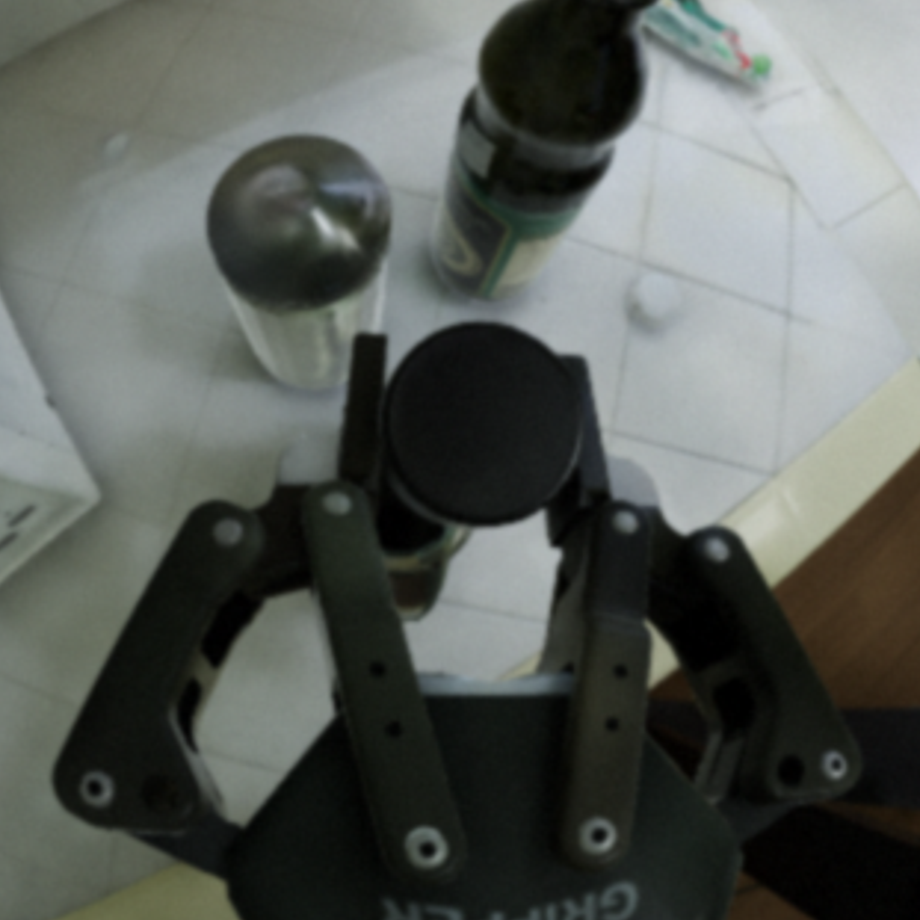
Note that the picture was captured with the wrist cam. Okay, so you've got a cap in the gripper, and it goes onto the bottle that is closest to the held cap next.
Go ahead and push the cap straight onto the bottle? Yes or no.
No. Tilt the cap's top 2 degrees left and 4 degrees up in the image, pivoting on its lower end. Shift the cap 12.6 mm left and 9.4 mm down in the image. Then slide it straight on.
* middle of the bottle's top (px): (402, 488)
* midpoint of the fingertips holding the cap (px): (466, 366)
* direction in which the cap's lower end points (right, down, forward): [-0.26, 0.18, 0.95]
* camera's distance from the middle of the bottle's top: 17.0 cm
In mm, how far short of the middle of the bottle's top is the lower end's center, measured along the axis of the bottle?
Hard to tell from nearly end-on: probably 24 to 42 mm. A look from the side would help.
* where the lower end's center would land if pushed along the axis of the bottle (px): (454, 453)
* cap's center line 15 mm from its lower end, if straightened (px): (483, 416)
